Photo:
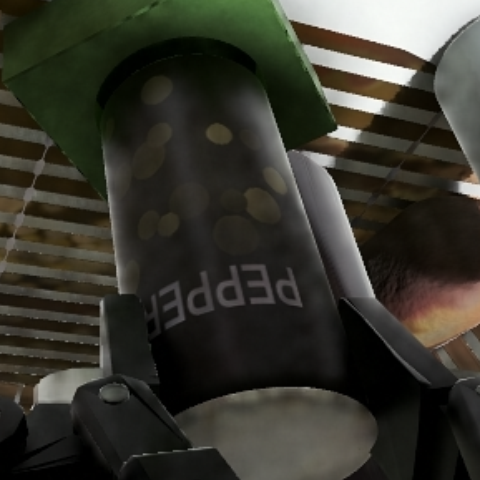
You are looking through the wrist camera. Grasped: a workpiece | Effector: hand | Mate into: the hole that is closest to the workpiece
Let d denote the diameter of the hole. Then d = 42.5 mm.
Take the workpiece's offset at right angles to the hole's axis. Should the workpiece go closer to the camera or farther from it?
Closer

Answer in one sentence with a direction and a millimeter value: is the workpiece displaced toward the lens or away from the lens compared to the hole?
It is displaced 2.0 mm away from the lens.

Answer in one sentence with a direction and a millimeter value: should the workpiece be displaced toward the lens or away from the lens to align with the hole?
It should be displaced 2.0 mm toward the lens.
